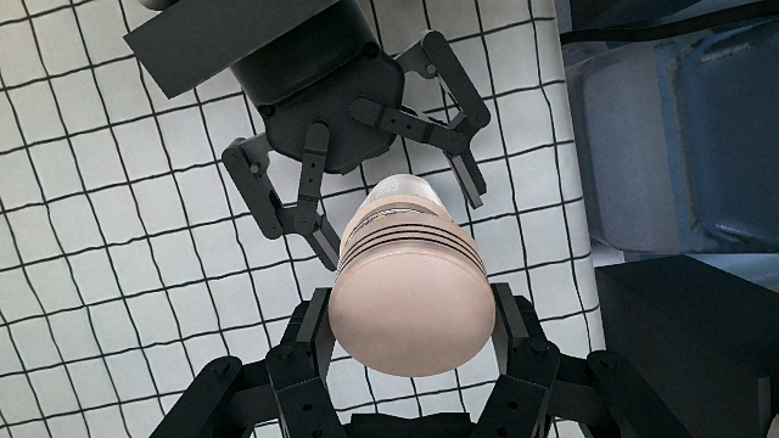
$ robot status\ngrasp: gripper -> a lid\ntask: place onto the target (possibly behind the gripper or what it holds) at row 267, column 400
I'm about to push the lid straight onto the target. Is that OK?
No. Tilt the lid's rear end 19° nearer to the camera, pivoting on its leading end. Shift the lid 5 mm to the left. Then push it straight on.
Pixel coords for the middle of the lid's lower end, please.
(411, 277)
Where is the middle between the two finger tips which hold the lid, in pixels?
(411, 306)
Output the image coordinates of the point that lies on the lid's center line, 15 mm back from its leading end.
(411, 299)
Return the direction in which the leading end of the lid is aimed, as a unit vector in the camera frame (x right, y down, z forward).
[0.04, -0.49, 0.87]
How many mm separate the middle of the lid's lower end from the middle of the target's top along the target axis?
13 mm
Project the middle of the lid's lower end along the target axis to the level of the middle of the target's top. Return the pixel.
(411, 268)
